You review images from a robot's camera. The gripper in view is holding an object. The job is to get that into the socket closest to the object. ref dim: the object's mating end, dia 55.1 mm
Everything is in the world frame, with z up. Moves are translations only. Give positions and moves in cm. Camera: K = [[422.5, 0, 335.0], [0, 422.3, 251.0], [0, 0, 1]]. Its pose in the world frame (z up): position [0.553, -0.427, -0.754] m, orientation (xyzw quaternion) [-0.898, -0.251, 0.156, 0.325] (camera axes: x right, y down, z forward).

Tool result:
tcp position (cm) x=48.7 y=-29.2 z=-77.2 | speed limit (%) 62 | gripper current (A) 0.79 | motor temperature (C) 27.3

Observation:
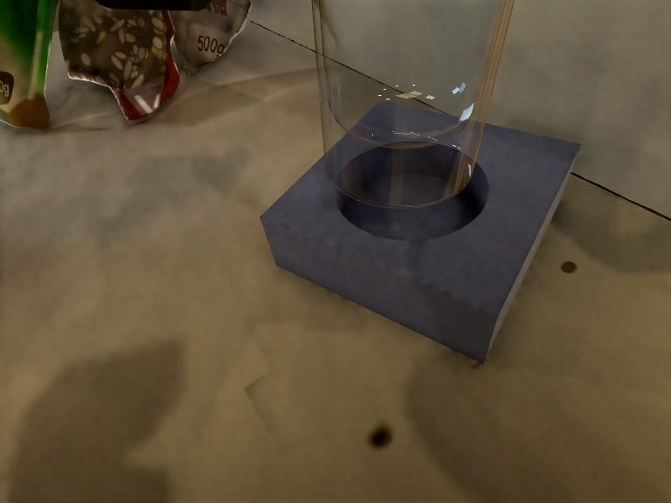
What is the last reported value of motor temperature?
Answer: 27.3 C

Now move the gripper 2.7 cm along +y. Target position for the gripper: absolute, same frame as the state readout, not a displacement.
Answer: x=48.7 y=-26.5 z=-77.2

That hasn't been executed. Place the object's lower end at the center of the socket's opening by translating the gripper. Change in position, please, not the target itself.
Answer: x=0.6 y=-0.1 z=-0.6
